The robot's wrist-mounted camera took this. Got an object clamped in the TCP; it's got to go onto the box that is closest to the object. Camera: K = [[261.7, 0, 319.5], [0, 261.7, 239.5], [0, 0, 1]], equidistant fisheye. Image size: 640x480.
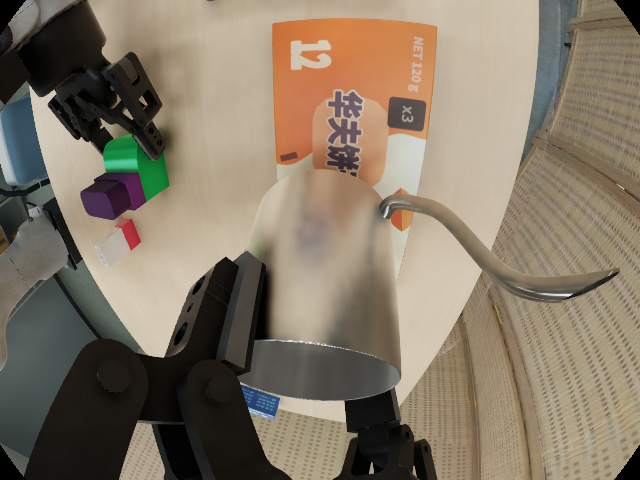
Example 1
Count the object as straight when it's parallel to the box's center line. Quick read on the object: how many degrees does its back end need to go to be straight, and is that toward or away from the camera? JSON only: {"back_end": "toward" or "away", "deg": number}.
{"back_end": "toward", "deg": 6}
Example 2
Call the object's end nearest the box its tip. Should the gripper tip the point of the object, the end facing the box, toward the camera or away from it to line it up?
Away from it
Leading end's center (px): (323, 228)
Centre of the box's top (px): (344, 208)
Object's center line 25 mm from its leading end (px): (319, 262)
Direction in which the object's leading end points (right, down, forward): [0.08, -0.67, 0.74]
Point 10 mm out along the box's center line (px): (342, 215)
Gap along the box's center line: 27.0 mm
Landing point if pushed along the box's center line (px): (332, 206)
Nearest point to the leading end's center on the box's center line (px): (337, 231)
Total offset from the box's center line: 7.8 mm
